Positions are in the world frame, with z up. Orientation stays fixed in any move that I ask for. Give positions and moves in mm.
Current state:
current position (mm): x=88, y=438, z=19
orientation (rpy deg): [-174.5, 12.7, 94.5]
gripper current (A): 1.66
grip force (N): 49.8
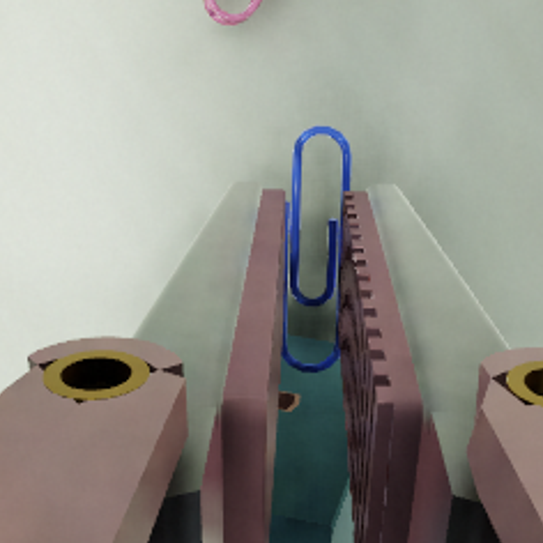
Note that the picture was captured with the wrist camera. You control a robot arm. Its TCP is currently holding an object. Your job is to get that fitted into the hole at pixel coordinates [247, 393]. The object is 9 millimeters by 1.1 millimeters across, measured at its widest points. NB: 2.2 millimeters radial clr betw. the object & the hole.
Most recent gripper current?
1.66 A
